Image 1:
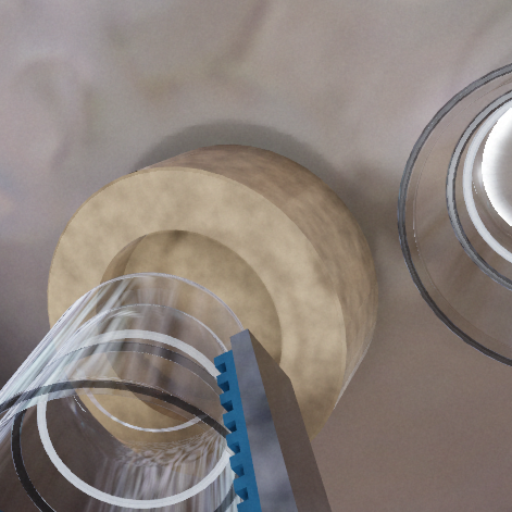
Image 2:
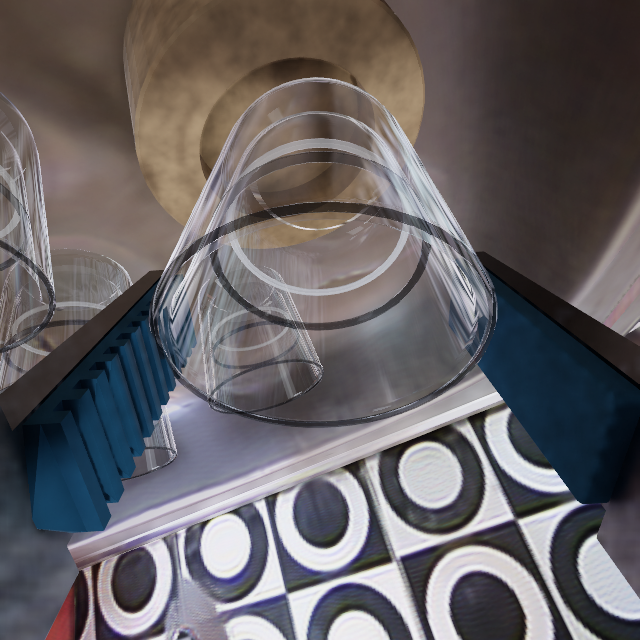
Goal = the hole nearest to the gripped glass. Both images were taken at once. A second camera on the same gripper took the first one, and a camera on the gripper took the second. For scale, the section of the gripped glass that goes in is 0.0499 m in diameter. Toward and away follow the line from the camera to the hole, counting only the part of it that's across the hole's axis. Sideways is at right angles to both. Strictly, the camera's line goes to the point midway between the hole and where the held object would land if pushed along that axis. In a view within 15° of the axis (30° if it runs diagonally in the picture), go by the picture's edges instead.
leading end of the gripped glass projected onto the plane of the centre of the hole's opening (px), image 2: x=303, y=142
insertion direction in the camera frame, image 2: [-0.30, -0.83, 0.47]
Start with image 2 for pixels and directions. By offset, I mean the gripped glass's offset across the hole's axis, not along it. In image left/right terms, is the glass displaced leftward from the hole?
No
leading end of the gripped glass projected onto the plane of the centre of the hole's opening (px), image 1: x=177, y=342
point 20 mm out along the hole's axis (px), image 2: x=311, y=200
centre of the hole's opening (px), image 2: x=291, y=152
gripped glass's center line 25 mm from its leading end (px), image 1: x=138, y=419
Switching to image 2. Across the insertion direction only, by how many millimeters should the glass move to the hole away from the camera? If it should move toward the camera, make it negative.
+1.0 mm
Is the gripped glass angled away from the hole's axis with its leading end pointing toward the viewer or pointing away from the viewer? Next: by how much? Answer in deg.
17° away
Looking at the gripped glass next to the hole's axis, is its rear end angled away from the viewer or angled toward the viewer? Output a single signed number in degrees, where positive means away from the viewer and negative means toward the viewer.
-17
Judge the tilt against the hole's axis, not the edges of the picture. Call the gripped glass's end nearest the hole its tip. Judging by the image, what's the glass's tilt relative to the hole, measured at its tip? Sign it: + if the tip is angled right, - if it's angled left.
11°
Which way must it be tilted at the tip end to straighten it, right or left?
left
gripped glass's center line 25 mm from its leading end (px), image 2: x=318, y=227
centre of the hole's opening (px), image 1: x=184, y=329
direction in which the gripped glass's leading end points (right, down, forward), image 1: [0.03, -0.28, 0.96]
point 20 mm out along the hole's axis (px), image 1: x=146, y=361
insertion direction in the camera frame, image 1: [0.37, -0.22, 0.90]
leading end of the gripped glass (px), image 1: x=154, y=361
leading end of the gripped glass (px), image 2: x=316, y=171
